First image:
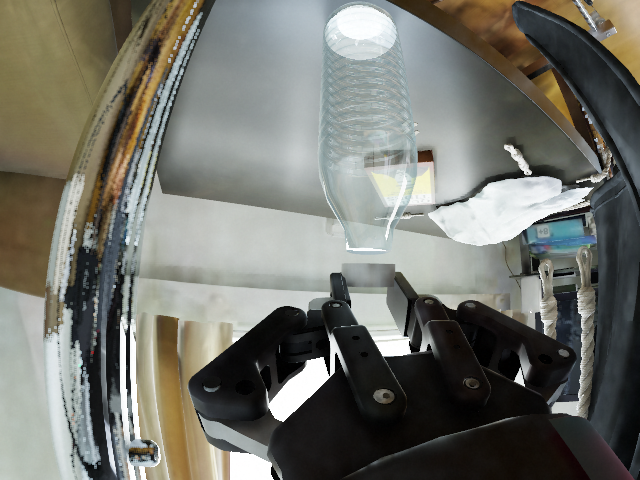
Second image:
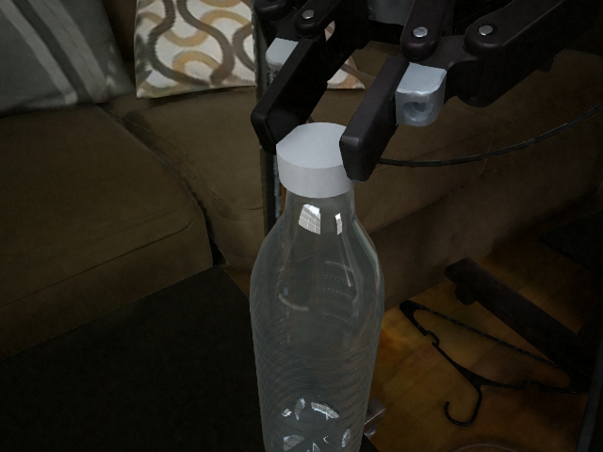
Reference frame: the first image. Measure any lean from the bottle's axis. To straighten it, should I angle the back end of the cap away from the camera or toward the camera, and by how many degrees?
Toward the camera, 7 degrees
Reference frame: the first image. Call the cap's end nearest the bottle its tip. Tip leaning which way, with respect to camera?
Toward the camera.
